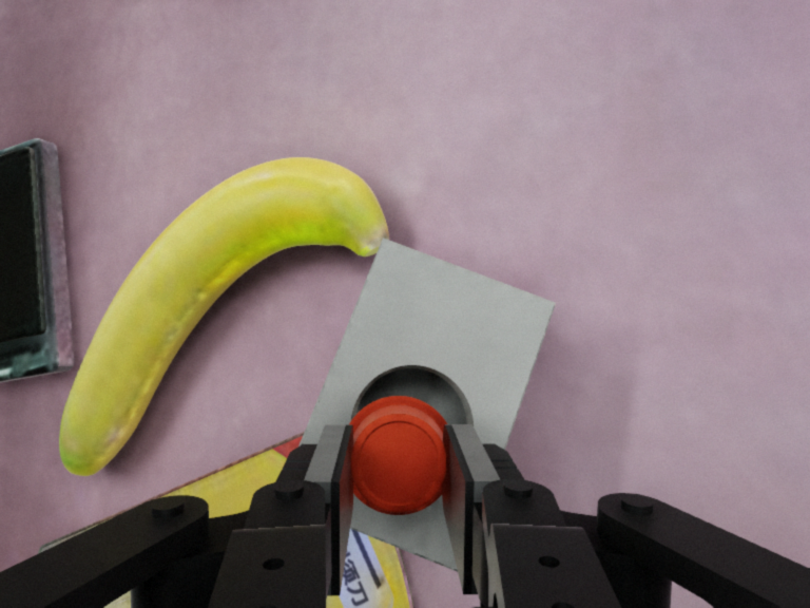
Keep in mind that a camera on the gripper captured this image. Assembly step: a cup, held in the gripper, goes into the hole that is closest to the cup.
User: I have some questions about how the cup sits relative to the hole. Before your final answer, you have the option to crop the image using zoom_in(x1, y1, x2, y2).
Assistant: zoom_in(260, 260, 570, 570)
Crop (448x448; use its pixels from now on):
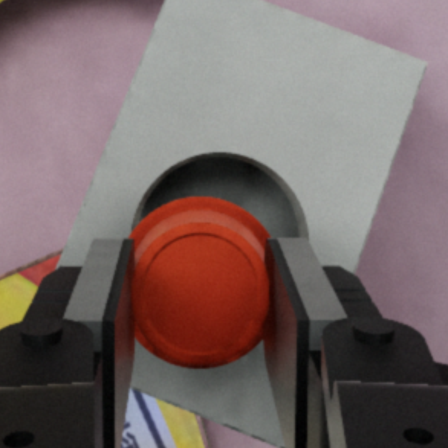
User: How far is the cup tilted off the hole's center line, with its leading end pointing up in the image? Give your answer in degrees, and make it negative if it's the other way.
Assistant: -2
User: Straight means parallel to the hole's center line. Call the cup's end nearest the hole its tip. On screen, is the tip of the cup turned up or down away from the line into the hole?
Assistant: down
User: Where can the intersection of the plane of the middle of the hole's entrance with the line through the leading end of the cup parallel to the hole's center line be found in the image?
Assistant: [199, 278]
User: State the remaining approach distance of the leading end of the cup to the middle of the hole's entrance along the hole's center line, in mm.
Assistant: Unclear when looking along the axis: roughly 0 to 14 mm. A side view would settle it.
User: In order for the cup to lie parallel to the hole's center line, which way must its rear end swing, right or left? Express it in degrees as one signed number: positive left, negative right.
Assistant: 0
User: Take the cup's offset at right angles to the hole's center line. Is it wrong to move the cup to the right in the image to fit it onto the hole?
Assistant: No
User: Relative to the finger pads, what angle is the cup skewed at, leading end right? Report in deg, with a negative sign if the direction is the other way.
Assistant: 1
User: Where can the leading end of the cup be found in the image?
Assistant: [199, 280]
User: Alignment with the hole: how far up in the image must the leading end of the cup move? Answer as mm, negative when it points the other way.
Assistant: 6.9
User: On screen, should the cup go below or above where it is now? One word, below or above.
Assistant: above
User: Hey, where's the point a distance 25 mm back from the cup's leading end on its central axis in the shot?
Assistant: [200, 291]
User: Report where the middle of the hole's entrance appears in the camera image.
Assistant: [219, 241]
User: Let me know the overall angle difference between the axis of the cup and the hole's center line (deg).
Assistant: 2°
